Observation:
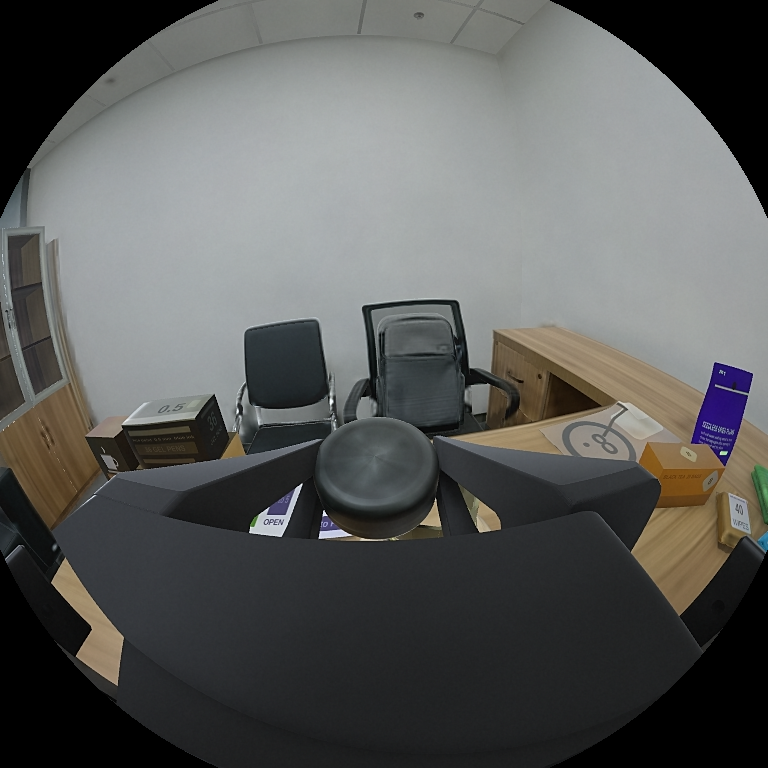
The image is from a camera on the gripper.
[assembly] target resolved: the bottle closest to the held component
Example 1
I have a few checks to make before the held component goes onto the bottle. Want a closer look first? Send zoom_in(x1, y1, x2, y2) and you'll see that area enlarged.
zoom_in(170, 300, 530, 660)
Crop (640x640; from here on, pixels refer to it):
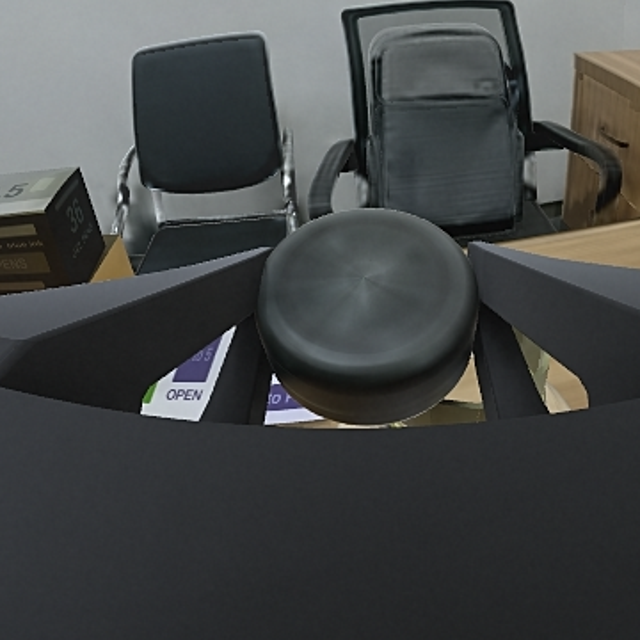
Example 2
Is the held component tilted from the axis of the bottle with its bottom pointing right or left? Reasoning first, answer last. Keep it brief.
Bottom at (369, 333)
10 mm back along its center line: (366, 304)
If it were straight, that would be at (365, 296)
The difference has a component of 1.9 px right
At about 5.26 px/mm, that's 1.9 / 5.26 = 0.4 mm
Its upper end leans asin(0.4 / 10) = 2° that way, so its bottom points left
=> left
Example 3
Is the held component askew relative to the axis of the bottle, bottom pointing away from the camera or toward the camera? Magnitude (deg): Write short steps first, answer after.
If it were straight, the held component would be seen about 46° from end-on
It's seen about 33° from end-on
Its upper end leans 46 - 33 = 13° toward the camera, so its bottom points away from the camera
=> away, 13°
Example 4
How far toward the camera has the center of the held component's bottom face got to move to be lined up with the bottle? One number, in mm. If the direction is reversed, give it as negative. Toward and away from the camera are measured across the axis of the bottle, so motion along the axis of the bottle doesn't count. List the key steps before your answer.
Bottom at (369, 333), bottle at (468, 343)
Gap along the axis ≈ 6.3 mm
Pushed straight on, it lands at (371, 354)
Its miss has a component of 8.3 px toward the camera
Scale that way ≈ 3.33 px/mm
Offset = 8.3 / 3.33 = 2.5 mm
=> -2.5
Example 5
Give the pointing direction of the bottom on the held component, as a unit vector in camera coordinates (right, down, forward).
[0.04, 0.81, 0.59]
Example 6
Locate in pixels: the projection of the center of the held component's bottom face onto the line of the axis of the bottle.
(469, 321)
